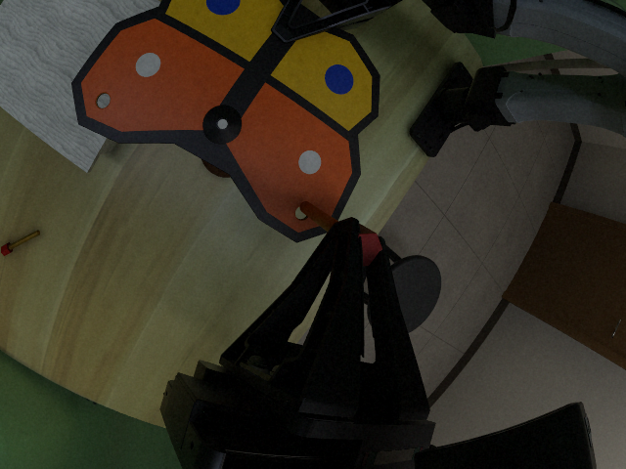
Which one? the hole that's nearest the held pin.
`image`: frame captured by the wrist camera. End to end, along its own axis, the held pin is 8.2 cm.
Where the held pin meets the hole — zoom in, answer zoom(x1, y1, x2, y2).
zoom(270, 160, 370, 260)
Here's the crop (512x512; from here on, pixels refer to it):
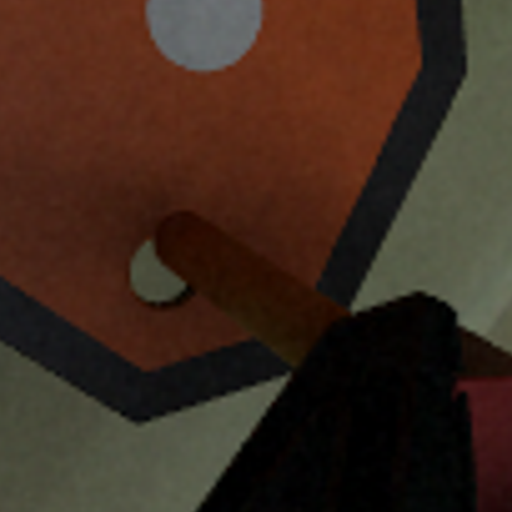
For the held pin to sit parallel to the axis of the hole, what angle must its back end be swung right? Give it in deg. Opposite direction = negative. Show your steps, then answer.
Leading end at (178, 238)
50 mm back along its center line: (335, 350)
If it were straight, that would be at (343, 334)
The difference has a component of 7.3 px left
At about 9.06 px/mm, that's 7.3 / 9.06 = 0.8 mm
Its back end leans asin(0.8 / 50) = 1° that way, so its leading end points right
Answer: 1
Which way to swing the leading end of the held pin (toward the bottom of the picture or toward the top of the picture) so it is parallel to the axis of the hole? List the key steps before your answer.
Leading end at (178, 238)
50 mm back along its center line: (335, 350)
If it were straight, that would be at (343, 334)
The difference has a component of 14.6 px toward the bottom of the picture
At about 9.58 px/mm, that's 14.6 / 9.58 = 1.5 mm
Its back end leans asin(1.5 / 50) = 2° that way, so its leading end points toward the top of the picture
Answer: Down
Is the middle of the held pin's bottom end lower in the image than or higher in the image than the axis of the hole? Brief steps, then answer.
Leading end at (178, 238), hole at (165, 271)
Gap along the axis ≈ 3.7 mm
Pushed straight in, it lands at (169, 233)
Its miss has a component of 38.0 px toward the top of the picture
Scale that way ≈ 7.36 px/mm
Offset = 38.0 / 7.36 = 5.2 mm
Answer: Higher
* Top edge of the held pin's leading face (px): (178, 208)
